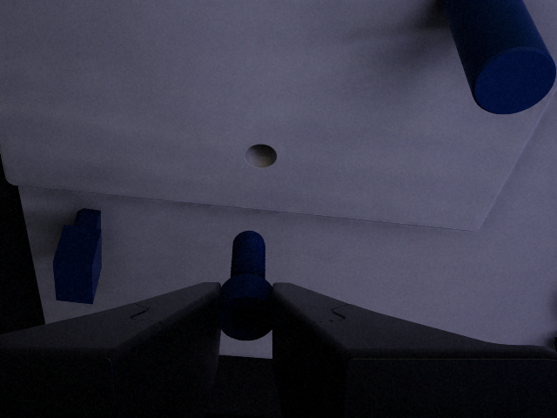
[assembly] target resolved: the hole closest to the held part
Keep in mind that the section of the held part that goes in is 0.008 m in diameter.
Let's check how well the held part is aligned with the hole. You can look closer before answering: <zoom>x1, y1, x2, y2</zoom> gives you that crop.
<zoom>180, 40, 470, 330</zoom>
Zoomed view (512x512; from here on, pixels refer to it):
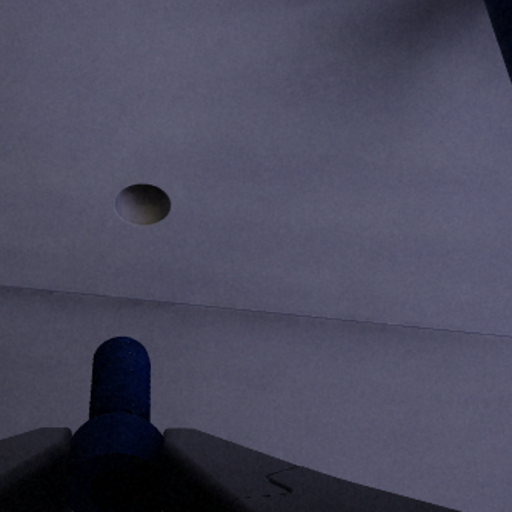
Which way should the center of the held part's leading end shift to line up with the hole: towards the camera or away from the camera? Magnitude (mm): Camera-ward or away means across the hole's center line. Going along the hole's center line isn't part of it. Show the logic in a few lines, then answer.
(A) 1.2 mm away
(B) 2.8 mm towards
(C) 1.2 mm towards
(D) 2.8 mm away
Leading end at (121, 360), hole at (142, 205)
Gap along the axis ≈ 35.9 mm
Pushed straight in, it lands at (128, 192)
Its miss has a component of 12.8 px towards the camera
Scale that way ≈ 4.57 px/mm
Offset = 12.8 / 4.57 = 2.8 mm
Final answer: D
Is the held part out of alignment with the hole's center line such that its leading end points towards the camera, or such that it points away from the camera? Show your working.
If it were straight, the held part would be seen about 50° from end-on
It's seen about 34° from end-on
Its tail end leans 50 - 34 = 16° towards the camera, so its leading end points away from the camera
Final answer: away
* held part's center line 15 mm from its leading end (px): (119, 425)
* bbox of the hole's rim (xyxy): [115, 184, 169, 225]
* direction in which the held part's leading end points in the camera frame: [-0.02, -0.52, 0.86]
